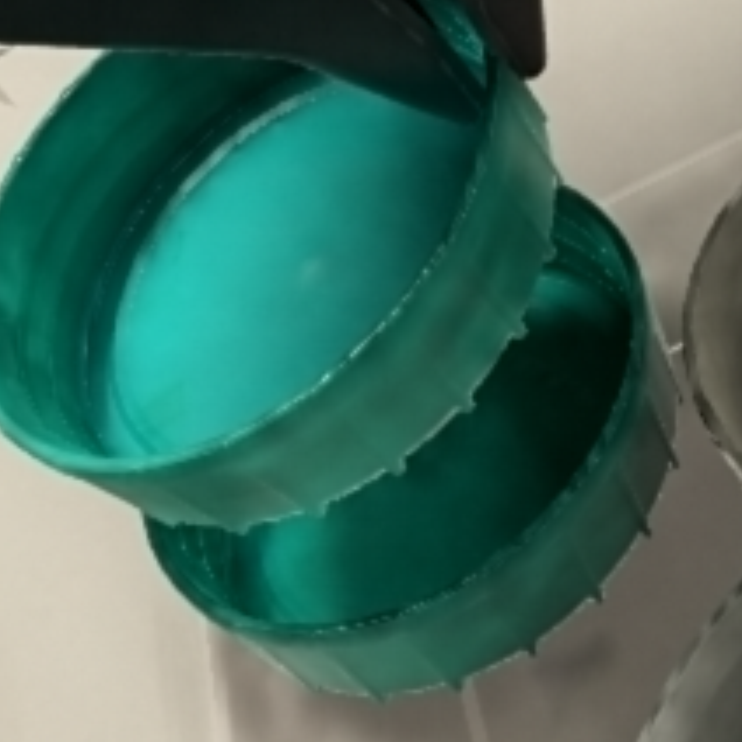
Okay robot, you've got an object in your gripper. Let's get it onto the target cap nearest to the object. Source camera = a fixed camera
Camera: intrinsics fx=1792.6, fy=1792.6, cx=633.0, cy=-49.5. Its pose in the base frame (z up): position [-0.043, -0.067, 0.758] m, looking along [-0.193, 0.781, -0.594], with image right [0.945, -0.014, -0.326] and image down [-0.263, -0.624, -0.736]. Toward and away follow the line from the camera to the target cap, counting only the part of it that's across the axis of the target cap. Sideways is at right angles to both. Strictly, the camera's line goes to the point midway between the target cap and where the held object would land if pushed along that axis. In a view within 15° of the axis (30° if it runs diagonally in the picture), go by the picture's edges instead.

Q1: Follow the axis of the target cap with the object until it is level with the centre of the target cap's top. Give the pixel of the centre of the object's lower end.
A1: x=387, y=373
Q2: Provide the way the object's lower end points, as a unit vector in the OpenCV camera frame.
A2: [0.40, 0.62, 0.68]
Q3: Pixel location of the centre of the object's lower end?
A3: x=315, y=268
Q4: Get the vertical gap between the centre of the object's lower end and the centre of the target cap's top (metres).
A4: 0.013
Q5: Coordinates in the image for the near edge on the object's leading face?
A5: x=442, y=448
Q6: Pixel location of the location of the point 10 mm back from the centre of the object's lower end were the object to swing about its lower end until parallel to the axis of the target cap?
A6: x=251, y=174
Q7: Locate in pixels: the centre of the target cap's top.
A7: x=389, y=375
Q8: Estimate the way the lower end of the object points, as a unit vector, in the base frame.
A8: [0.08, 0.14, -0.99]
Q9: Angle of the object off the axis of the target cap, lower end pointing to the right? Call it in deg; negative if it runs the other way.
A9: 8
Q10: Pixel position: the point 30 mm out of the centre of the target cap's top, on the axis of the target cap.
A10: x=201, y=99
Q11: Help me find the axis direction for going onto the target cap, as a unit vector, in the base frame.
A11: [0.00, 0.00, -1.00]
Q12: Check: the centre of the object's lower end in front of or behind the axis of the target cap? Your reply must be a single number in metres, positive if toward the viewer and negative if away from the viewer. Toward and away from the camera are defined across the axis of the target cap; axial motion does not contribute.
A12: 0.000
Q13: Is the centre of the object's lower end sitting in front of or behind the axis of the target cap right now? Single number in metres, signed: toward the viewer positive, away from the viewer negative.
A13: 0.000
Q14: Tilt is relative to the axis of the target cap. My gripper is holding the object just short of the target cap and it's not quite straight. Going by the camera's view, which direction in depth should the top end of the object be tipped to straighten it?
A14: Away from the camera
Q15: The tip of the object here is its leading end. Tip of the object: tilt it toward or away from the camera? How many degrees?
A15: Toward, 5°
